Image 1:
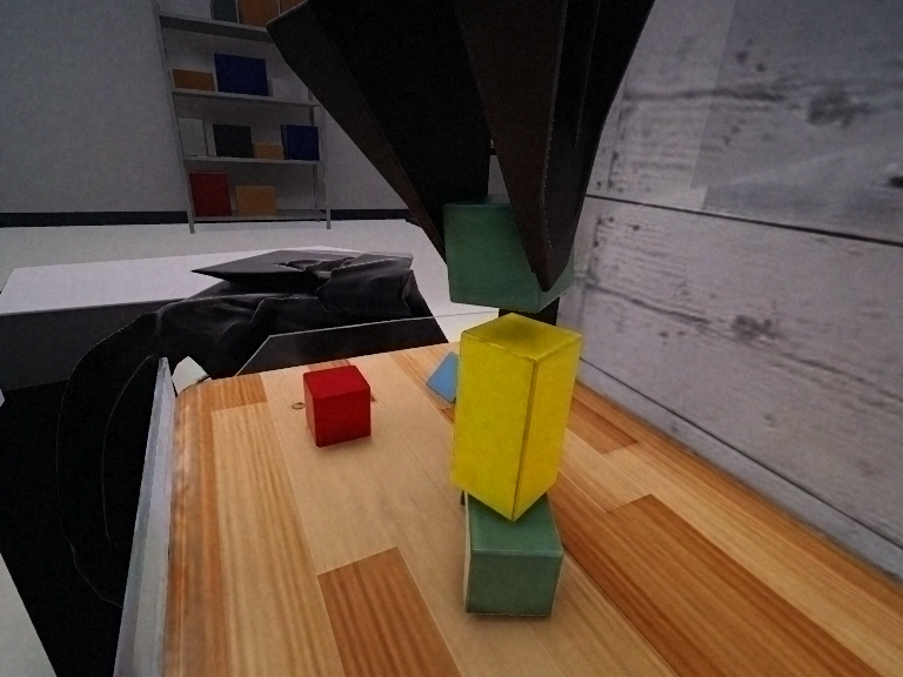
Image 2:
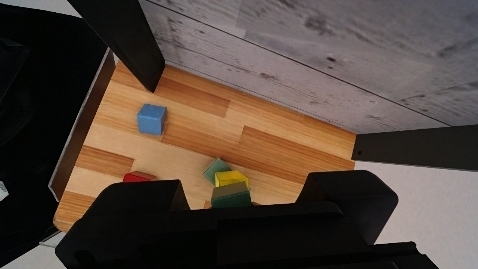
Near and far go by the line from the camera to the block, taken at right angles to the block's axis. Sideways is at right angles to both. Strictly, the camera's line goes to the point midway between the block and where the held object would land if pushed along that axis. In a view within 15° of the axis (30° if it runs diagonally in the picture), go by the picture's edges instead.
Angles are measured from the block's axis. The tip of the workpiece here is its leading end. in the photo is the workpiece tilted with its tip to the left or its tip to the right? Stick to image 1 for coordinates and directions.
right
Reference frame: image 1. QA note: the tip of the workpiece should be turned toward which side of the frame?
Left
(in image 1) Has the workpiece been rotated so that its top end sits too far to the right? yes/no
no
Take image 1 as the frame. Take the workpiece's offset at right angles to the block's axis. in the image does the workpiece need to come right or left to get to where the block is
right
